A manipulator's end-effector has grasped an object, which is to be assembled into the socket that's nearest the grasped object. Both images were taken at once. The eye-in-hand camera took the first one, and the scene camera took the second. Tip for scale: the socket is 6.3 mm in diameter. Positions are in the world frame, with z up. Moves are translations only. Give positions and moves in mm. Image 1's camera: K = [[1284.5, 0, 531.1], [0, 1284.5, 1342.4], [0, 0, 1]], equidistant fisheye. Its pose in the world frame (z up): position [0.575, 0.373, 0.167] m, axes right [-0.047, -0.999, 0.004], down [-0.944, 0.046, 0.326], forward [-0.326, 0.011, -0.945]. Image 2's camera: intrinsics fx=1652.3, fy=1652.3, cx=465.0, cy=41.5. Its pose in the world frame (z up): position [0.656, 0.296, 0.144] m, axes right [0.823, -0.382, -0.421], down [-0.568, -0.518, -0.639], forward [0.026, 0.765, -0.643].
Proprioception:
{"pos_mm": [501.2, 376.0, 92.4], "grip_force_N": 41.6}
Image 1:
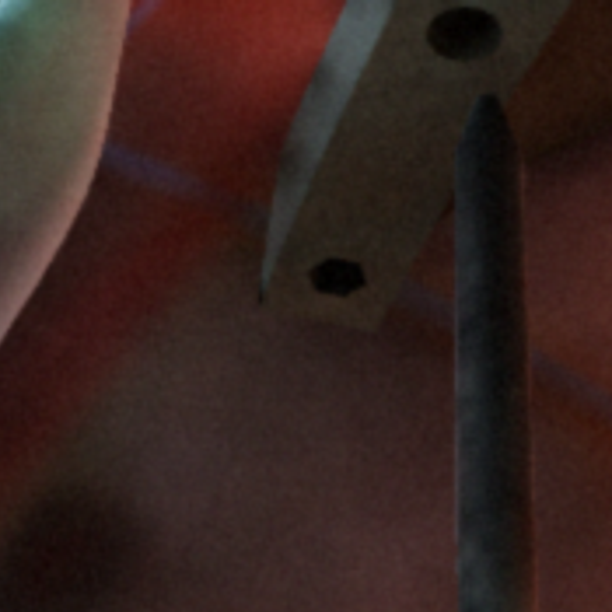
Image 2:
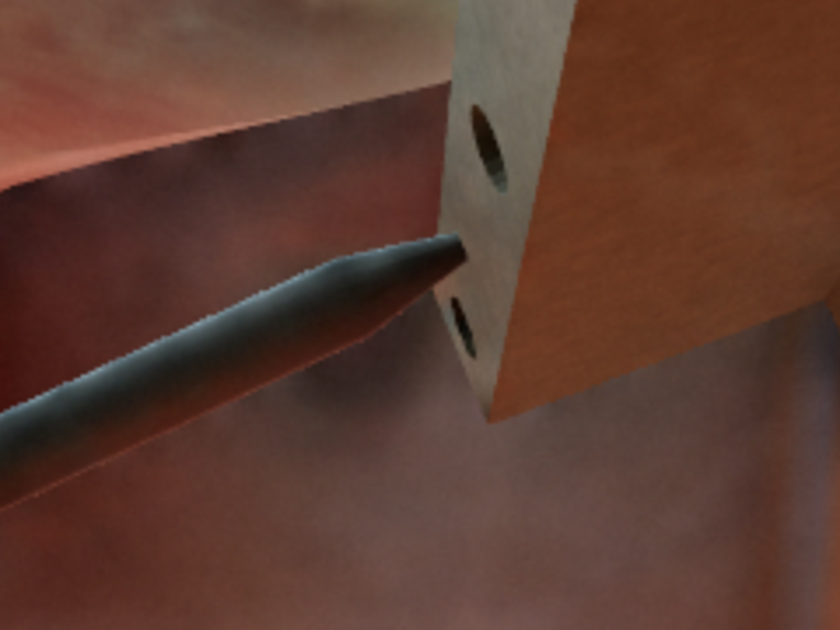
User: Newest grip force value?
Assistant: 41.6 N

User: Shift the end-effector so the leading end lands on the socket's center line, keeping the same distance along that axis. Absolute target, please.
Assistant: [503.3, 377.7, 97.9]
